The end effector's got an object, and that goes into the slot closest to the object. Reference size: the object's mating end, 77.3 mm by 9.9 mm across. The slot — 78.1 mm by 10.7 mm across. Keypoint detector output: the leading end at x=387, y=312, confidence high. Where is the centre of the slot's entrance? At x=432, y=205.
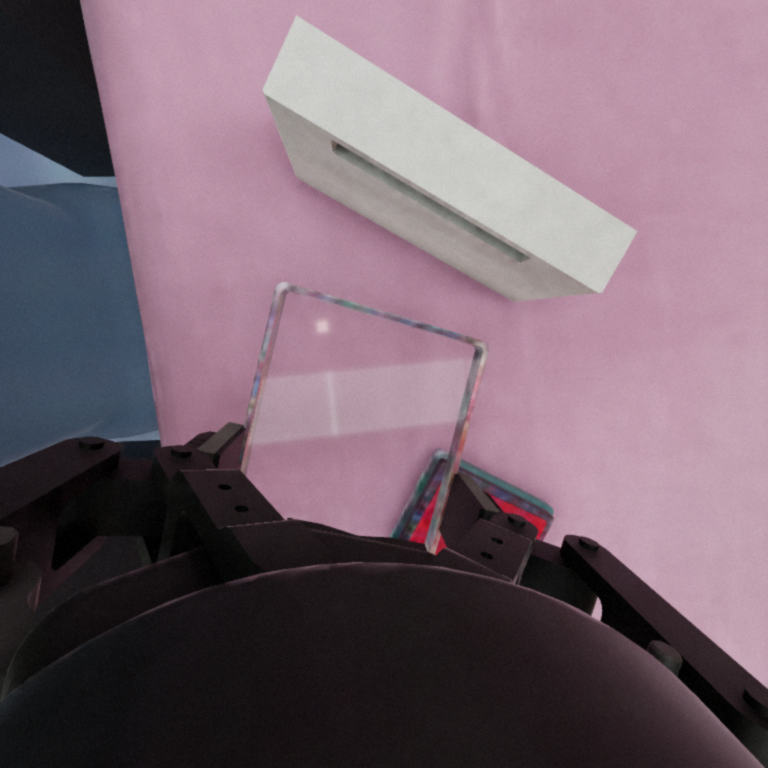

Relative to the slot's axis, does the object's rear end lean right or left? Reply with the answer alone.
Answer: Right
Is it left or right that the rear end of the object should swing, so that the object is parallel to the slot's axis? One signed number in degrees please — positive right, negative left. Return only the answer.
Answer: -12
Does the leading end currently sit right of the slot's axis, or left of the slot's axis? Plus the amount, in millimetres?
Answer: Right, 3.2 mm
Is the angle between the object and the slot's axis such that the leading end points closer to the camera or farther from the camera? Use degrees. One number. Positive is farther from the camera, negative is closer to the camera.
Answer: 1
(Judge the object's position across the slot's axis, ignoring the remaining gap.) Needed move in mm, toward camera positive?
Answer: -3.3 mm
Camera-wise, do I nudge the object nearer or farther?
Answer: farther
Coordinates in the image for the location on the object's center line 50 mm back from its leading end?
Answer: x=348, y=446
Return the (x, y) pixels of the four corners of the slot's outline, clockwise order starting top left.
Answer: x=331, y=139, x=532, y=258, x=519, y=262, x=332, y=152
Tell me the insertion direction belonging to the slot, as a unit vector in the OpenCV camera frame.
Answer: [0.47, -0.88, -0.10]
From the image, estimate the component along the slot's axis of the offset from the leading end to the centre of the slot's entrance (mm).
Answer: 40.1 mm
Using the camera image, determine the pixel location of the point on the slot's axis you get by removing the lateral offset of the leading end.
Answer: x=379, y=308
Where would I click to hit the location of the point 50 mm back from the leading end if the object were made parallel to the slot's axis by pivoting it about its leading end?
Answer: x=323, y=435
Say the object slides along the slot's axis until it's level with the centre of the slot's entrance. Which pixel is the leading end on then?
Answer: x=442, y=207
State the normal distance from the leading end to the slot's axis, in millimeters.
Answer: 4.6 mm
